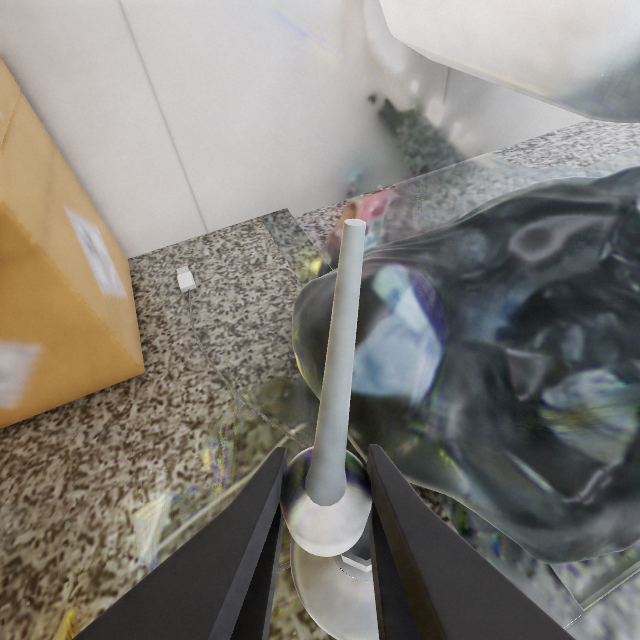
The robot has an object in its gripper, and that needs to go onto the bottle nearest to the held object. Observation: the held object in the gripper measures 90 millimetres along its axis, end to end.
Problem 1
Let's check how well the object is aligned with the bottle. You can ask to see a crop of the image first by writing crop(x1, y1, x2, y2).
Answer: crop(210, 360, 460, 610)
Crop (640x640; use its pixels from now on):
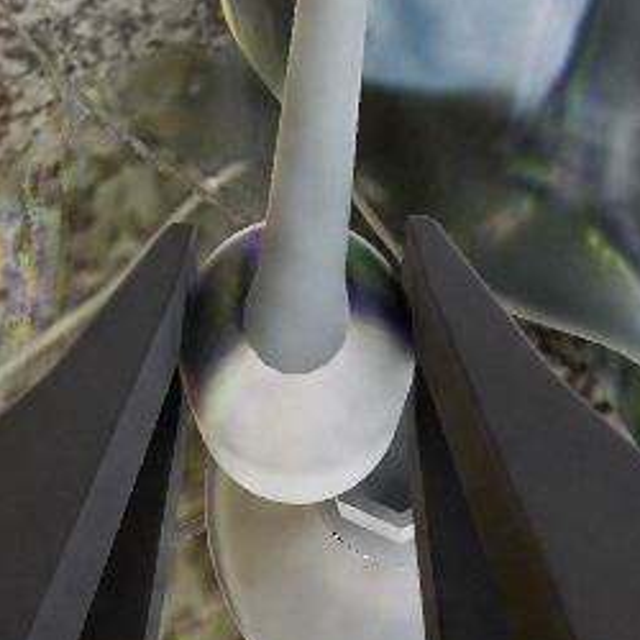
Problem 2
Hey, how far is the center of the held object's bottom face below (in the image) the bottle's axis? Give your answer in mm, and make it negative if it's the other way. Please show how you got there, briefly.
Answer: Lower end at (296, 379), bottle at (394, 428)
Gap along the axis ≈ 4.9 mm
Pushed straight on, it lands at (299, 389)
Its miss has a component of 41.0 px toward the top of the picture
Scale that way ≈ 9.22 px/mm
Offset = 41.0 / 9.22 = 4.4 mm
Final answer: -4.4
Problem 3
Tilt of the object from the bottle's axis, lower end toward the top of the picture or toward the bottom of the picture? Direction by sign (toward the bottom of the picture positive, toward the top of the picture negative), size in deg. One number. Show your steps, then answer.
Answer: Lower end at (296, 379)
50 mm back along its center line: (296, 211)
If it were straight, that would be at (252, 219)
The difference has a component of 7.9 px toward the top of the picture
At about 12.52 px/mm, that's 7.9 / 12.52 = 0.6 mm
Its rear end leans asin(0.6 / 50) = 1° that way, so its lower end points toward the bottom of the picture
Final answer: +1
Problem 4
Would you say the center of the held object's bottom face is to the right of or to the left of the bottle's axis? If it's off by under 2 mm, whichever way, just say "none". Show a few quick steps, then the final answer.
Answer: Lower end at (296, 379), bottle at (394, 428)
Gap along the axis ≈ 4.9 mm
Pushed straight on, it lands at (299, 389)
Its miss has a component of 92.7 px to the left
Scale that way ≈ 8.25 px/mm
Offset = 92.7 / 8.25 = 11.2 mm
Final answer: Left
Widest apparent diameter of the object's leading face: 231 px
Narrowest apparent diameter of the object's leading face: 210 px
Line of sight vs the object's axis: 14°
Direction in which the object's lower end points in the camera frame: [0.01, 0.66, 0.75]
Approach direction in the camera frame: [0.08, 0.64, 0.76]
